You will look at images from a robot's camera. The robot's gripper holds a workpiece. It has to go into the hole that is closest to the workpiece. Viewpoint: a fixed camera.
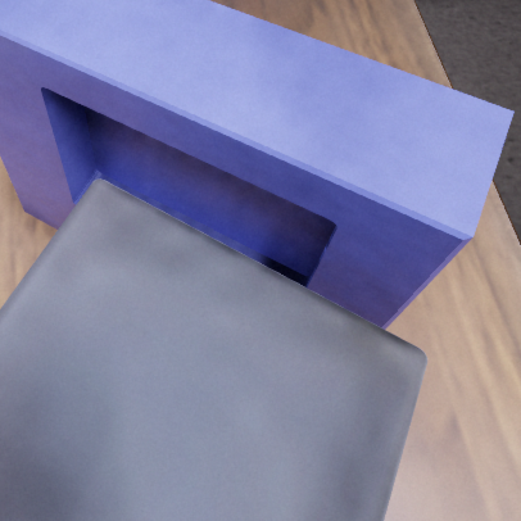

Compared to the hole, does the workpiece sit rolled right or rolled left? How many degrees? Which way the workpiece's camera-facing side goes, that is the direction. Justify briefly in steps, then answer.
Across its leading end, its midline runs from [93, 239] to [371, 396]
Matched to the hole, that would run from [94, 244] to [375, 393]
So it's rolled about 4° right
Answer: 4° right
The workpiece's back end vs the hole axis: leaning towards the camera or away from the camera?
towards
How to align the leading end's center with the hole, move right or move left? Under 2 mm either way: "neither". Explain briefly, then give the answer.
Leading end at [223, 312], hole at [175, 212]
Gap along the axis ≈ 12.7 mm
Pushed straight in, it lands at [252, 254]
Its miss has a component of 88.5 px right
Scale that way ≈ 5.33 px/mm
Offset = 88.5 / 5.33 = 16.6 mm
Answer: left
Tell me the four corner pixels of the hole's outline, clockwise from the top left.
[39, 85], [339, 224], [290, 320], [73, 204]
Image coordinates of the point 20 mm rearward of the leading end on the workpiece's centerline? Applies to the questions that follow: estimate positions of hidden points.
[172, 415]
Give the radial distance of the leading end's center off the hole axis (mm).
16.7
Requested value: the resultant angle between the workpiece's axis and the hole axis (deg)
7
